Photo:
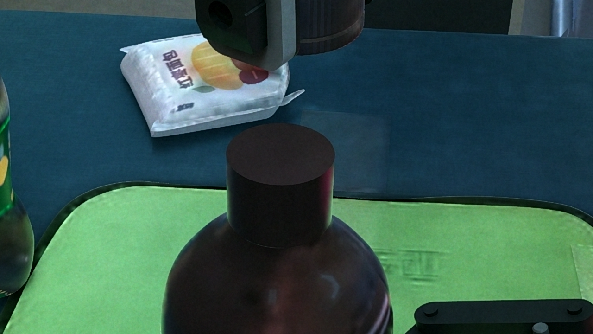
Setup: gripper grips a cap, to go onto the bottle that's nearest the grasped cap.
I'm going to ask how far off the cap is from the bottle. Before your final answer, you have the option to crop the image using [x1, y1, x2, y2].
[170, 0, 440, 270]
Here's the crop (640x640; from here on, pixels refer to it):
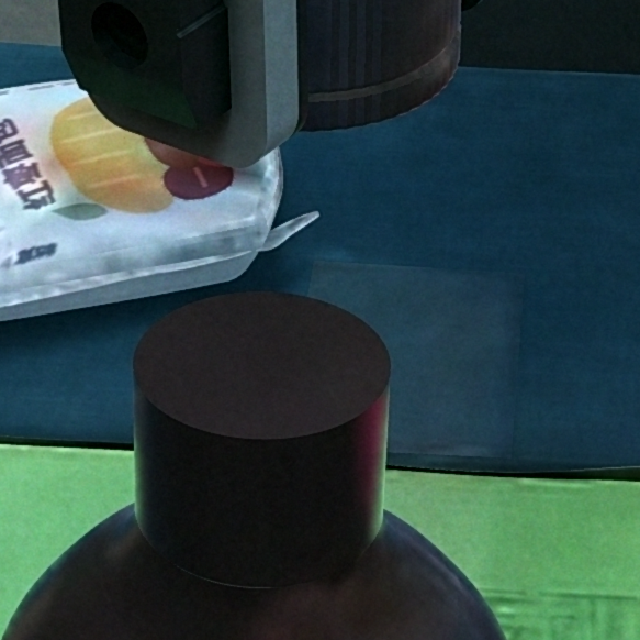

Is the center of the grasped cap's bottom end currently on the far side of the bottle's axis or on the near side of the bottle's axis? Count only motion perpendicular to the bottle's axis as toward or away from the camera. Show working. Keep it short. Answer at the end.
Lower end at [297, 56], bottle at [261, 361]
Gap along the axis ≈ 34.1 mm
Pushed straight on, it lands at [294, 335]
Its miss has a component of 26.8 px to the far side
Scale that way ≈ 5.19 px/mm
Offset = 26.8 / 5.19 = 5.2 mm
Answer: far side
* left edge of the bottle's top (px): [131, 360]
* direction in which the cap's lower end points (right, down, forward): [0.00, 0.81, 0.59]
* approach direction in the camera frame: [-0.01, 0.82, 0.58]
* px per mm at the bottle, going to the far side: 5.3
